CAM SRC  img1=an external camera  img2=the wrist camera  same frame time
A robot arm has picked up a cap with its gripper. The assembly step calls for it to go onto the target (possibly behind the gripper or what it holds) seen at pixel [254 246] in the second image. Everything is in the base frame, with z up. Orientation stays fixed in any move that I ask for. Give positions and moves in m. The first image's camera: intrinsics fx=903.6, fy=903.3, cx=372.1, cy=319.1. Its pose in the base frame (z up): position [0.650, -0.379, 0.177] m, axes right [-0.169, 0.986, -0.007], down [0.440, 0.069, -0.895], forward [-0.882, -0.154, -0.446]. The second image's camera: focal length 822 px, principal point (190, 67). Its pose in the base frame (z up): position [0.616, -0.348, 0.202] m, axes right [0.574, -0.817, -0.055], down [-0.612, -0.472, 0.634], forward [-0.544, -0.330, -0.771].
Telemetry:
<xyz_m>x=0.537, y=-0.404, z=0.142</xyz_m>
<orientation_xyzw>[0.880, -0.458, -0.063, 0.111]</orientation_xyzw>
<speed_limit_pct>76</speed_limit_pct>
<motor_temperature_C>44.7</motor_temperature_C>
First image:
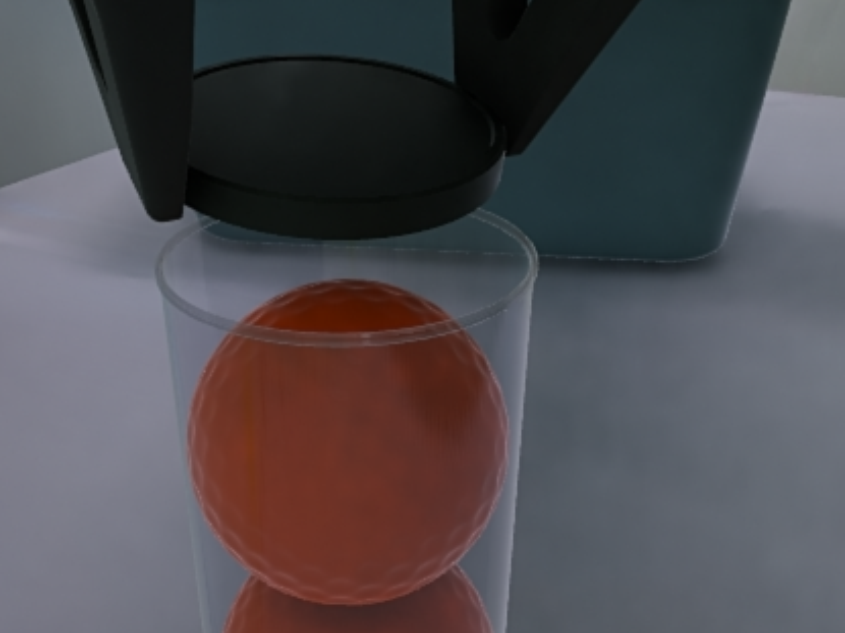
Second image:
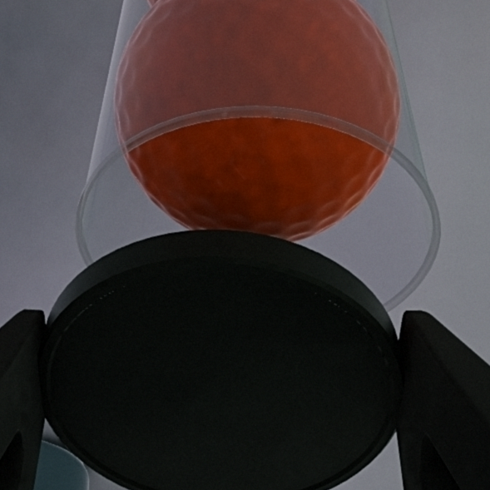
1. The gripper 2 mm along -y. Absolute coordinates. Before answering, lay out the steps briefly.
Now at x=0.537, y=-0.404, z=0.142
Move by x=0.000, y=-0.002, z=0.000
x: 0.537 + 0.000 = 0.537
y: -0.404 - 0.002 = -0.406
z: 0.142 + 0.000 = 0.142
So: x=0.537, y=-0.406, z=0.142
